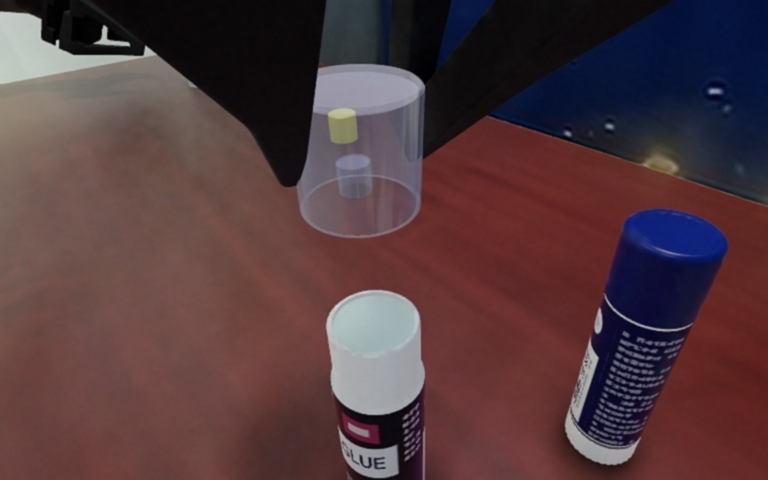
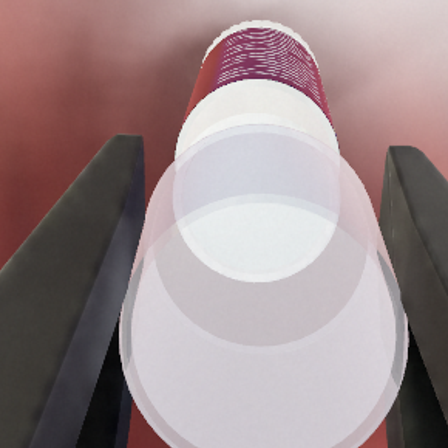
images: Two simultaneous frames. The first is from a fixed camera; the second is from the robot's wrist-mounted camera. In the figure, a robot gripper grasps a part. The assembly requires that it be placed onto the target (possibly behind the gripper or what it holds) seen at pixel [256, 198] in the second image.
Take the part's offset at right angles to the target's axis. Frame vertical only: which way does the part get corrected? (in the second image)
Toward the bottom
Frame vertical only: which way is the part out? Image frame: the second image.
Toward the top
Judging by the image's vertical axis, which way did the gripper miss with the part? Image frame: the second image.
Up
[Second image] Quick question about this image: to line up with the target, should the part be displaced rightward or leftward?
It should be displaced leftward.
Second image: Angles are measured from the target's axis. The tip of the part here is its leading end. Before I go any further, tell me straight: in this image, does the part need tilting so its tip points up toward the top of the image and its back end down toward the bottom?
No
